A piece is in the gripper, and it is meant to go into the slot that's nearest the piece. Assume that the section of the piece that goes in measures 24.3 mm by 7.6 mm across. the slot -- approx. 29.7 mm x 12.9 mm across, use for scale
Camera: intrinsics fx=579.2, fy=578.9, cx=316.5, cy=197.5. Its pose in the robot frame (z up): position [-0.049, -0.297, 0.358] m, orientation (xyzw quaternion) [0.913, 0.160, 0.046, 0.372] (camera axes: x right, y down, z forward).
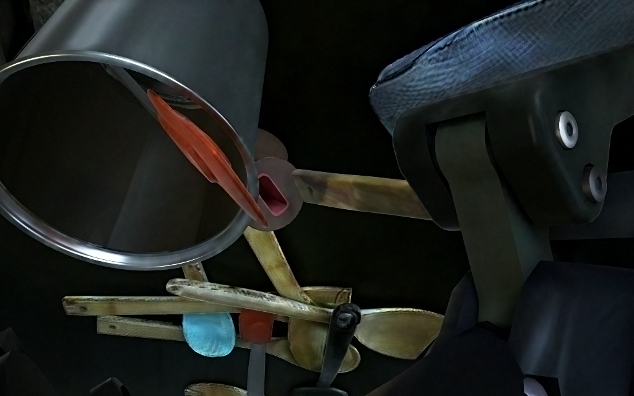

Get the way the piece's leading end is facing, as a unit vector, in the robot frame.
[-0.24, -0.69, -0.68]
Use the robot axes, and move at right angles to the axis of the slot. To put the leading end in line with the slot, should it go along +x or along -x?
-x
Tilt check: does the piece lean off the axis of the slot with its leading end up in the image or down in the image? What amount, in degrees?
4.5° down
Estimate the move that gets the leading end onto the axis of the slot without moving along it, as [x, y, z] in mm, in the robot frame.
[-10.2, -7.4, 10.0]
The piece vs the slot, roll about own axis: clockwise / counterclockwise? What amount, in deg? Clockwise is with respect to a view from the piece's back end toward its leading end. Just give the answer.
11.1° clockwise
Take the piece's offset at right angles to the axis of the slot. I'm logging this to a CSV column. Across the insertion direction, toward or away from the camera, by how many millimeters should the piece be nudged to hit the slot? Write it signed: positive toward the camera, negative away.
9.5
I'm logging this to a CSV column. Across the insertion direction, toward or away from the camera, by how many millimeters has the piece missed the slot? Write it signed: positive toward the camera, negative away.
-9.5
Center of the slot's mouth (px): [270, 194]
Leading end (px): [300, 185]
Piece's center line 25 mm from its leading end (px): [316, 187]
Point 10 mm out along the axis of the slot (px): [275, 196]
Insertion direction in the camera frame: [-0.42, -0.15, 0.89]
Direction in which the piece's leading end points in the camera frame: [-0.43, -0.07, 0.90]
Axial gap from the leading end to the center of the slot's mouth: 22.4 mm
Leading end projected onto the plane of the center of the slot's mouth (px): [288, 181]
